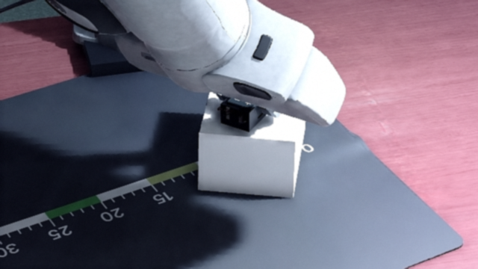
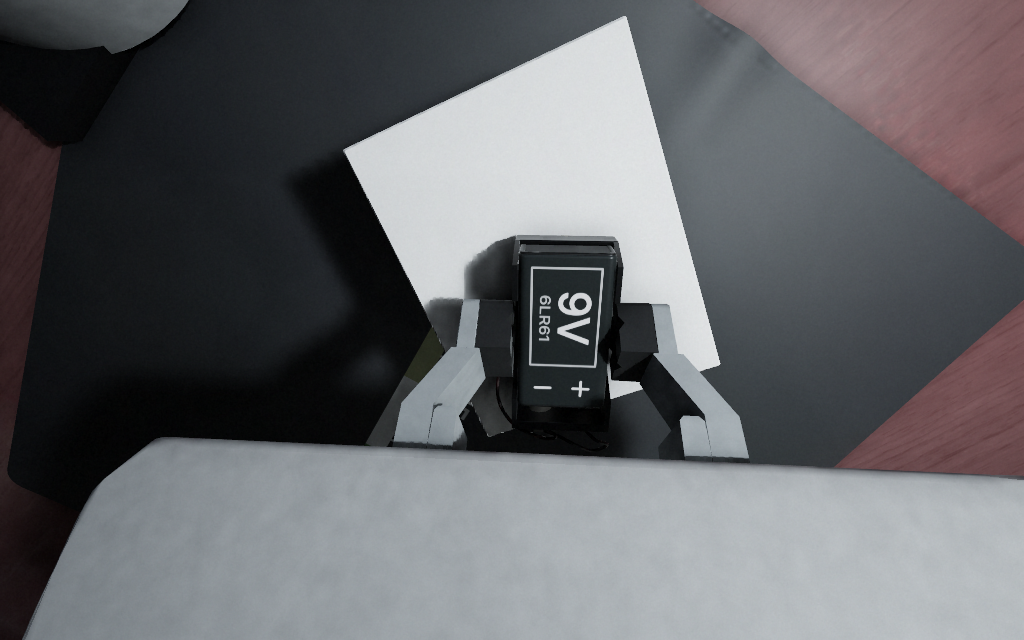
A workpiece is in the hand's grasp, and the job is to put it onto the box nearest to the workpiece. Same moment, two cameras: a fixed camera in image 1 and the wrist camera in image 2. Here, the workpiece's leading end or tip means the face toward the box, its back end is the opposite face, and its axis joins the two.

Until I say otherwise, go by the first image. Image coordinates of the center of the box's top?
(254, 102)
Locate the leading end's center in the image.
(250, 112)
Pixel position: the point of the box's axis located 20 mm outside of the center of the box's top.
(254, 83)
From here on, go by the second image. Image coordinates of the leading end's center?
(561, 321)
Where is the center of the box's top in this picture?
(544, 265)
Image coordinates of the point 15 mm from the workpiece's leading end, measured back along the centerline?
(562, 340)
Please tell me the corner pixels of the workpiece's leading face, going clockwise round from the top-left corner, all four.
(516, 234), (614, 235), (600, 397), (515, 394)
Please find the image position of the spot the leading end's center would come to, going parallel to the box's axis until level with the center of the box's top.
(560, 319)
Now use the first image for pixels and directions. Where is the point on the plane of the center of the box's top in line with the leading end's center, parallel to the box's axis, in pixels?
(250, 114)
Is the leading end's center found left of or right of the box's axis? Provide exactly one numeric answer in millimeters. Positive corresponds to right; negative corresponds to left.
-3.5
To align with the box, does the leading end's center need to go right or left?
right
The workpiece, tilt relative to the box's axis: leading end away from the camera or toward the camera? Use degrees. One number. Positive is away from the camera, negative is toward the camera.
-1
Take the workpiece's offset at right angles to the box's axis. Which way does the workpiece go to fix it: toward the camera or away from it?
Away from the camera, 18.4 mm.
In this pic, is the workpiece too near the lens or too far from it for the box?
Too near
